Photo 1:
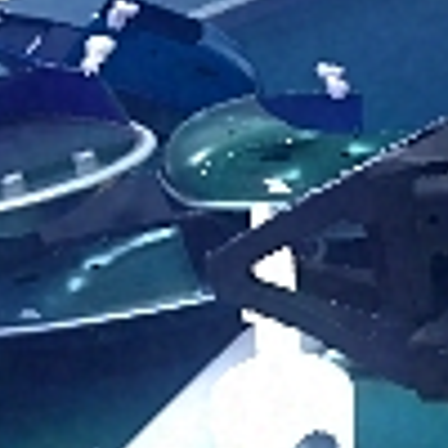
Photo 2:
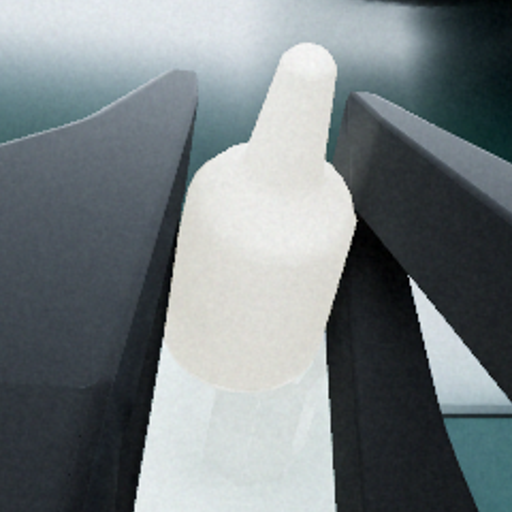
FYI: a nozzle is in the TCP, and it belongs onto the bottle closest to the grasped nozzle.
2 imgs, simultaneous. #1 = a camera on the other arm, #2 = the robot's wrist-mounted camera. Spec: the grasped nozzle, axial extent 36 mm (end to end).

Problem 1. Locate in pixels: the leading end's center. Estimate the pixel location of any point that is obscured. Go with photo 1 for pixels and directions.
(269, 312)

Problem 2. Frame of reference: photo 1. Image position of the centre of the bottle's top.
(276, 317)

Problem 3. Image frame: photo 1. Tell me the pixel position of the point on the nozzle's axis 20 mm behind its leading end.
(263, 253)

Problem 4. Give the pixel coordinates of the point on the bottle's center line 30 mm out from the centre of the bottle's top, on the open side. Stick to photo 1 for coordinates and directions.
(269, 229)

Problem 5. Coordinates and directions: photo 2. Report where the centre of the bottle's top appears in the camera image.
(269, 348)

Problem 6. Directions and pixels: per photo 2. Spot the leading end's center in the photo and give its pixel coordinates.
(242, 324)

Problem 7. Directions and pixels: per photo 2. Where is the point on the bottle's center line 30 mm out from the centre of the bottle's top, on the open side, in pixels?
(317, 147)

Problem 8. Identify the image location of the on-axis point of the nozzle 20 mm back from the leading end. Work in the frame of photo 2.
(271, 188)

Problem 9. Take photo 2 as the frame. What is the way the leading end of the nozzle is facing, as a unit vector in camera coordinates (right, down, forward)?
[-0.19, 0.78, 0.59]

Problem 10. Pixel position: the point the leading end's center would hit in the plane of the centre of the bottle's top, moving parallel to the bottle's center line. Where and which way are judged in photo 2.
(238, 342)

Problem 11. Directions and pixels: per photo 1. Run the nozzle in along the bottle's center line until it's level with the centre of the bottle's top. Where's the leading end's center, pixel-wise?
(270, 321)

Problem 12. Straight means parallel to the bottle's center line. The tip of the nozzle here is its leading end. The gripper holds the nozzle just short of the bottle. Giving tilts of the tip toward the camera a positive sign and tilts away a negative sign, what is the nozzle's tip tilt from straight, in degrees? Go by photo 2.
+2°

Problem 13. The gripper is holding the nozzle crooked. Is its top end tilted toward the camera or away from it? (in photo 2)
away
